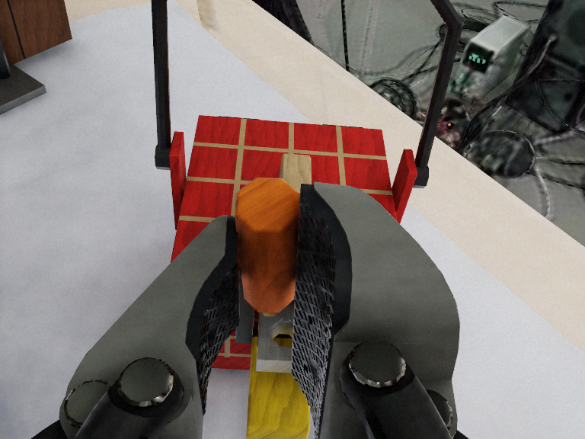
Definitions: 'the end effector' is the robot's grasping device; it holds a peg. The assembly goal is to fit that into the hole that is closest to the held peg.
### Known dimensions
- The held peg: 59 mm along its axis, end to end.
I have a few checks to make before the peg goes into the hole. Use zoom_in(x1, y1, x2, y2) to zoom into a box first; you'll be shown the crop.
zoom_in(200, 230, 350, 380)
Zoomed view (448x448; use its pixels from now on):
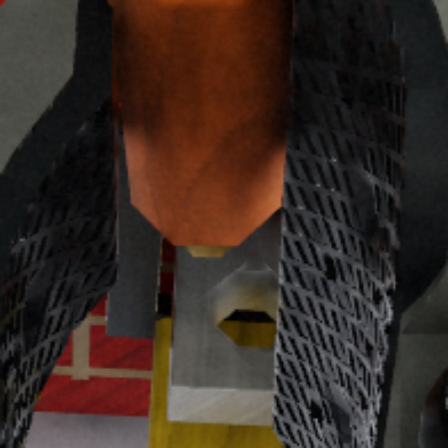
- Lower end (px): (208, 242)
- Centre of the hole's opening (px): (254, 309)
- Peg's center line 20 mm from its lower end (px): (207, 157)
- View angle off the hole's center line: 32°
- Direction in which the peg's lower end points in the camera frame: [-0.03, 0.51, 0.86]
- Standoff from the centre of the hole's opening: 9 mm
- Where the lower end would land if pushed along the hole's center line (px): (202, 292)
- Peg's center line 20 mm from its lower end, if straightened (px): (222, 115)
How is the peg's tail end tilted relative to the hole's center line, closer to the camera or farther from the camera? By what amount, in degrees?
13° closer
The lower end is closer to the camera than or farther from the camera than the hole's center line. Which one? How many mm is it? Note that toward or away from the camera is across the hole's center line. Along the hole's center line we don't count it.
1 mm farther
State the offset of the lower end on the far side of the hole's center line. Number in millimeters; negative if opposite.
1
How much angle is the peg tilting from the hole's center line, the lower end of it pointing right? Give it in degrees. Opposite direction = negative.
2
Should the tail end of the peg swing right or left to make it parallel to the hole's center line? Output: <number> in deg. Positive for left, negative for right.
-2
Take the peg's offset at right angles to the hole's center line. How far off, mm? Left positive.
5 mm
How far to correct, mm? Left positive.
-5 mm
